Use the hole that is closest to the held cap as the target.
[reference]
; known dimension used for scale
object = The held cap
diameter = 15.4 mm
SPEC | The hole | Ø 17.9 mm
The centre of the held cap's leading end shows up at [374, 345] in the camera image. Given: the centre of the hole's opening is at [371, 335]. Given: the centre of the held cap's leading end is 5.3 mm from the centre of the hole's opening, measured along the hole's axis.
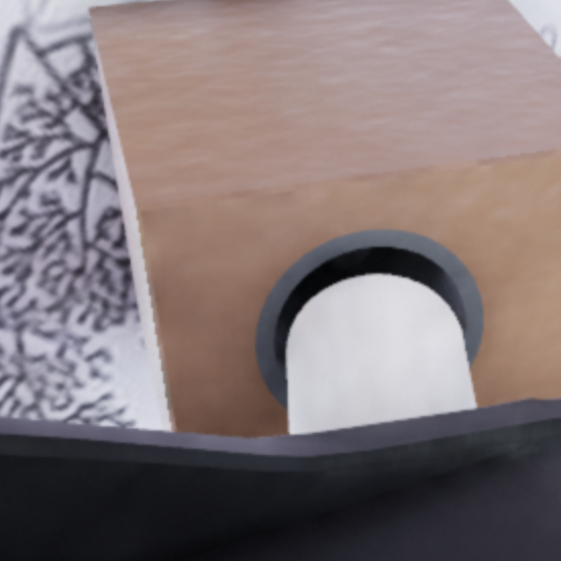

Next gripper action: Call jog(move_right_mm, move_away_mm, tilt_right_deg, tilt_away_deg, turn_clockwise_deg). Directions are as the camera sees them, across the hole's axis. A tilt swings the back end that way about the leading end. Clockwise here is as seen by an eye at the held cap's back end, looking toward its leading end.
jog(0.1, 2.3, 10, 0, 0)

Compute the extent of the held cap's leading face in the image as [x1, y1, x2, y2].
[286, 270, 462, 415]

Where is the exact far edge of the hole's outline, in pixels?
[404, 408]

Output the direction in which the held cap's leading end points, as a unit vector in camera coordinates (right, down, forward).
[-0.13, -0.64, 0.76]

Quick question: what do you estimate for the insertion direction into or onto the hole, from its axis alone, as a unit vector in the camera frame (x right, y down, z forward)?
[-0.29, -0.57, 0.77]

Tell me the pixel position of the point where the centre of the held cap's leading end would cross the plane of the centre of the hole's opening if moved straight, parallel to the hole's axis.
[361, 315]
